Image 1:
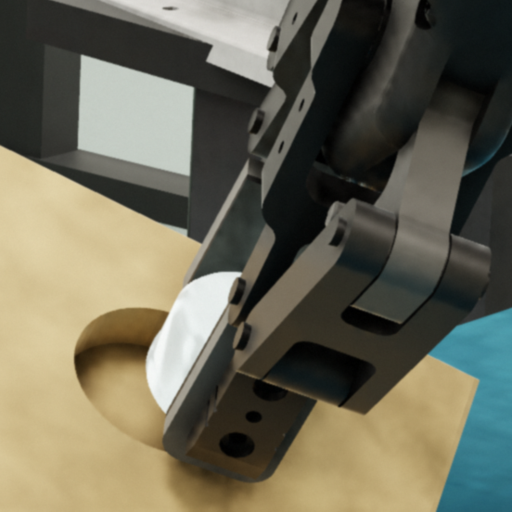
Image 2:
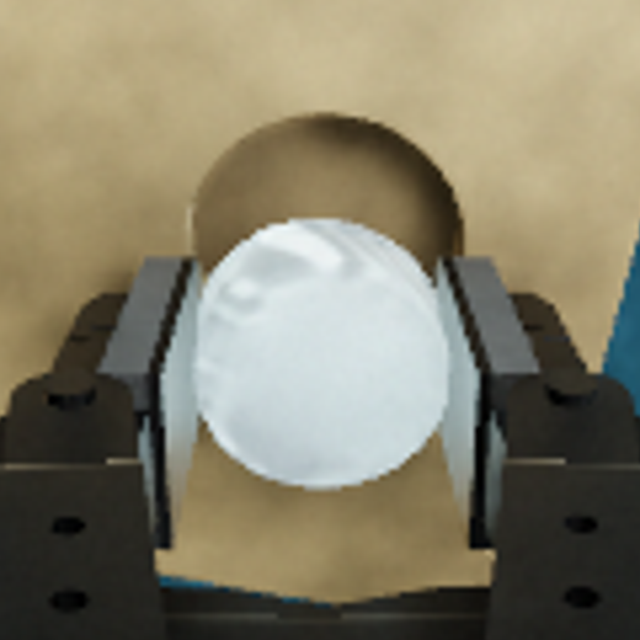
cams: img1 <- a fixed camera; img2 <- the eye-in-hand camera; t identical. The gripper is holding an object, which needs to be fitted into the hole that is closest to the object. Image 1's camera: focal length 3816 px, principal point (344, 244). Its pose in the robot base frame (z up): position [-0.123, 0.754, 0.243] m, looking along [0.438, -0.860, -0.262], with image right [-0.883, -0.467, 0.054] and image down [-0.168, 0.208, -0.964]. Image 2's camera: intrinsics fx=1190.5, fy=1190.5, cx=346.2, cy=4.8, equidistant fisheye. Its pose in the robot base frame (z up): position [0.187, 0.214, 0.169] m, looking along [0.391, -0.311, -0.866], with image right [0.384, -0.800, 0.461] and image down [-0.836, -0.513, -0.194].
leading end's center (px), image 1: (223, 389)
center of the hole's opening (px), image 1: (166, 380)
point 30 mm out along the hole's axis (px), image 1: (223, 273)
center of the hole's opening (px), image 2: (324, 249)
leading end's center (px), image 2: (319, 330)
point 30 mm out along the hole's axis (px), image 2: (326, 341)
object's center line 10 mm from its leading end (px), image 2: (318, 362)
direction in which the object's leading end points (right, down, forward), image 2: [-0.02, -0.14, 0.99]
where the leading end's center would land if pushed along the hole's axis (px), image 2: (319, 320)
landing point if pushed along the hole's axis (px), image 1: (217, 400)
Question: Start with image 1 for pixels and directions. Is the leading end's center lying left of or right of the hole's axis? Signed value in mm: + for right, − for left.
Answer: 10.2
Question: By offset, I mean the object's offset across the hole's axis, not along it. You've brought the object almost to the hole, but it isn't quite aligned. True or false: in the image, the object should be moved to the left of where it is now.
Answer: True
